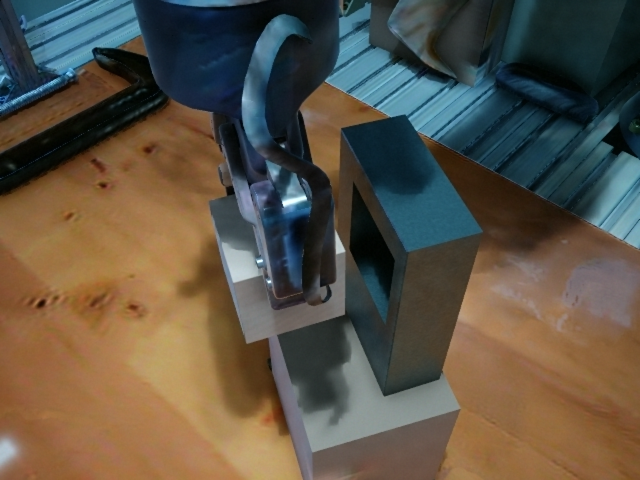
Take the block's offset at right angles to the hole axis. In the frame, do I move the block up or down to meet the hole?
down

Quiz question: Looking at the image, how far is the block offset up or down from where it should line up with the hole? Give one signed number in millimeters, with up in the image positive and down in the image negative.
+10.7 mm
